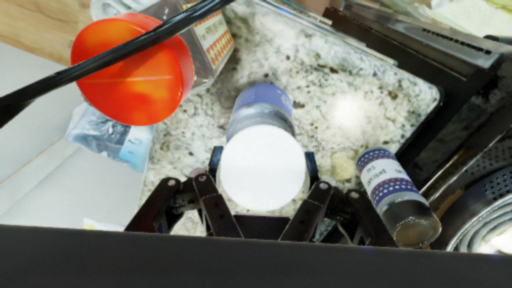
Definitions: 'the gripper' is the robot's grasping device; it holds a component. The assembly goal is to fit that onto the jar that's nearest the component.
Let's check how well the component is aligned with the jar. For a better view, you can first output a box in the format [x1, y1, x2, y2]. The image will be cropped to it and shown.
[190, 90, 330, 230]
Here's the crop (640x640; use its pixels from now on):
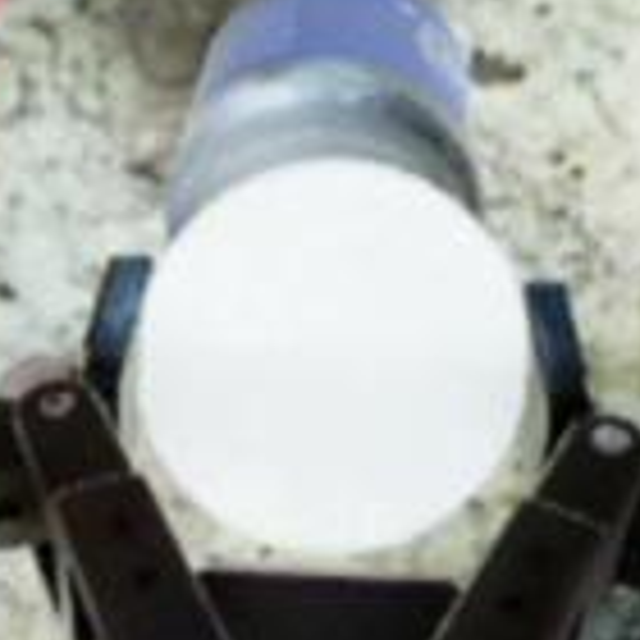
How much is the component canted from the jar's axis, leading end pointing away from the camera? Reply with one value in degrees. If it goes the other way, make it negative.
26.6
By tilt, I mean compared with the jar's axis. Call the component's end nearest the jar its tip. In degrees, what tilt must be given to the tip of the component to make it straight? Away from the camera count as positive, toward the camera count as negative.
-26.6°
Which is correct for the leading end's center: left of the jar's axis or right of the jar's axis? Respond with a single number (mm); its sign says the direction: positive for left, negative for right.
-3.5
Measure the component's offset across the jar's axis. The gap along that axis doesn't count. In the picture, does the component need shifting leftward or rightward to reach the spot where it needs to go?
It needs shifting leftward.
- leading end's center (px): (331, 349)
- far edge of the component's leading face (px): (319, 535)
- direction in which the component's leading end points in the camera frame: [0.02, -0.10, 0.99]
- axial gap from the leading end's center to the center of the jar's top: 25.1 mm
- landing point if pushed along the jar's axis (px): (335, 269)
